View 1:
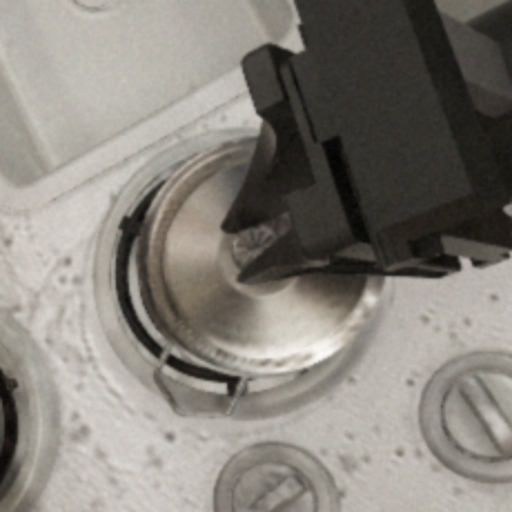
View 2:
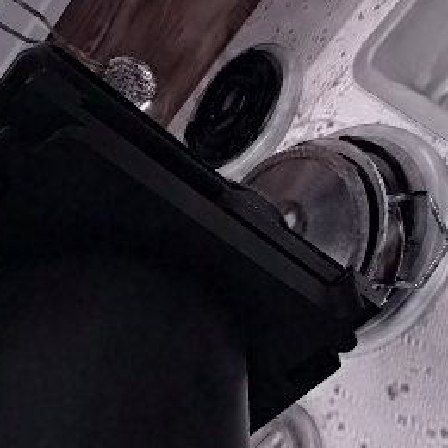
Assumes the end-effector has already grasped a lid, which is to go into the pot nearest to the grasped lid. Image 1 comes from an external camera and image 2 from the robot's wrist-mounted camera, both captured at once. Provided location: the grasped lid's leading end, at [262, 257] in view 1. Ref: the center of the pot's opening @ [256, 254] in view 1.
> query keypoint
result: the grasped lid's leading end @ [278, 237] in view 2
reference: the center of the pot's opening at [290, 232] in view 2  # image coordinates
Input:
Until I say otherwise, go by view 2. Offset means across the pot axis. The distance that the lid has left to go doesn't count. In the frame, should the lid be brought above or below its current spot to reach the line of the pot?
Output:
Above

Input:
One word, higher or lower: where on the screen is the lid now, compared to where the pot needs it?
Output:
lower

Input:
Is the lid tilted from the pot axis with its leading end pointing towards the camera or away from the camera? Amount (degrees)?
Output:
Away, 3.3 deg

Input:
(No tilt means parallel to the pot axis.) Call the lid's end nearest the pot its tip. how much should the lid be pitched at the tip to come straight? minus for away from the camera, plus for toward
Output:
+3.3°
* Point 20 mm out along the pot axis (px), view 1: [245, 246]
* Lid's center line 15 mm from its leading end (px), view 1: [256, 250]
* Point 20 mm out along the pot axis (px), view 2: [261, 217]
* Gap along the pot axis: 6.4 mm
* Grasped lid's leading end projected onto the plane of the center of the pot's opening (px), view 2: [287, 242]
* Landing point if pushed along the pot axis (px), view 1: [266, 260]

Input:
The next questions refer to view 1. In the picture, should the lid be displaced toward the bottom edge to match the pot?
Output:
No

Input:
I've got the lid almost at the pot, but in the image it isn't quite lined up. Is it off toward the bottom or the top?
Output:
bottom
